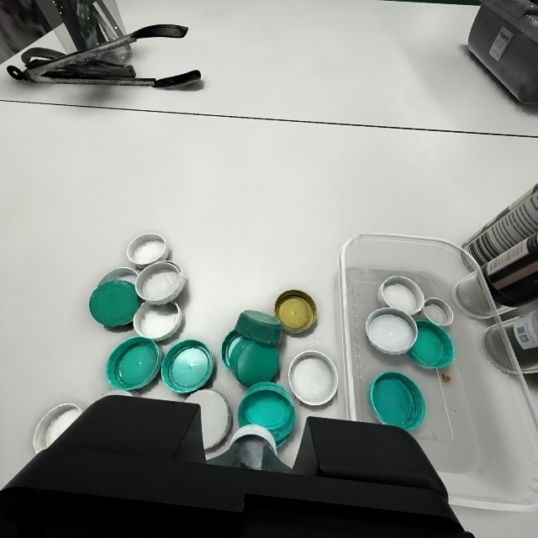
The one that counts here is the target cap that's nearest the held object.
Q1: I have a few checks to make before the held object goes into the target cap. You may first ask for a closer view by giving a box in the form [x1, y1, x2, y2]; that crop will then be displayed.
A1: [190, 350, 330, 490]
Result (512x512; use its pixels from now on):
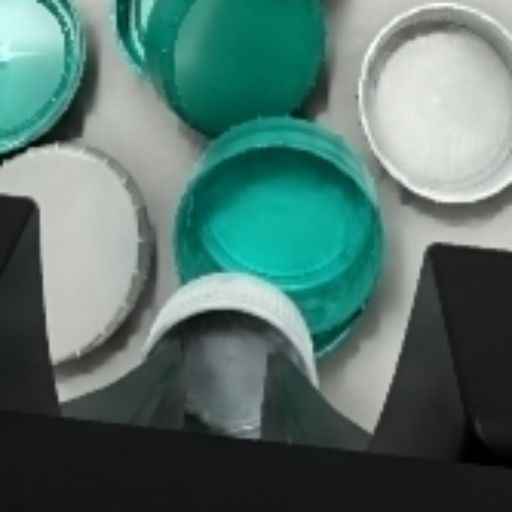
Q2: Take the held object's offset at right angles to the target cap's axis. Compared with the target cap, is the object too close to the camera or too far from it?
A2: Too close
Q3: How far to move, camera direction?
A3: 2.7 mm away from the camera.
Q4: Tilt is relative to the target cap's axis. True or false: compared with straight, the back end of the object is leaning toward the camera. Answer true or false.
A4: true
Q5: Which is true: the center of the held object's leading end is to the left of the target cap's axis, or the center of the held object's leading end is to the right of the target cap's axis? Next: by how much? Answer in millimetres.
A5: left, 5.8 mm
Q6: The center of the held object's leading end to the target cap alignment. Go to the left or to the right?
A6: right
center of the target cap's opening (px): (277, 244)
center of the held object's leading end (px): (231, 349)
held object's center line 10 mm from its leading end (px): (224, 398)
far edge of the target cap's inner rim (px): (266, 336)
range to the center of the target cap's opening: 19.4 cm
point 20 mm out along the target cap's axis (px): (269, 331)
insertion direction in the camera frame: [0.06, -0.11, 0.99]
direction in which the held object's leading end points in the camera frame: [0.04, 0.02, 1.00]
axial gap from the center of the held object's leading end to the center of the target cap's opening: 27.3 mm
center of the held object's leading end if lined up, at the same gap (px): (265, 369)
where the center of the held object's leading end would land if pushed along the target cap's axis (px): (249, 227)
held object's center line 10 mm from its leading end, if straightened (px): (223, 406)
